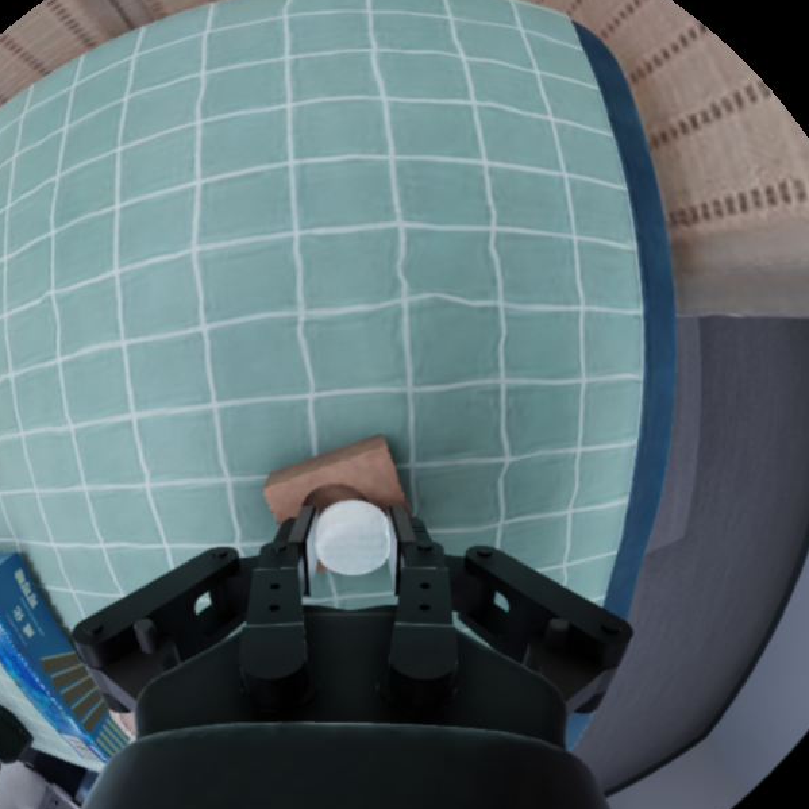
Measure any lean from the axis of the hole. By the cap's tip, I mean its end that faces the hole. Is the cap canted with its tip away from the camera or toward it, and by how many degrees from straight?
Tip toward the camera, 13°

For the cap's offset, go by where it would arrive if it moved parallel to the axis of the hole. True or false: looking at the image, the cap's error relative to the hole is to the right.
True
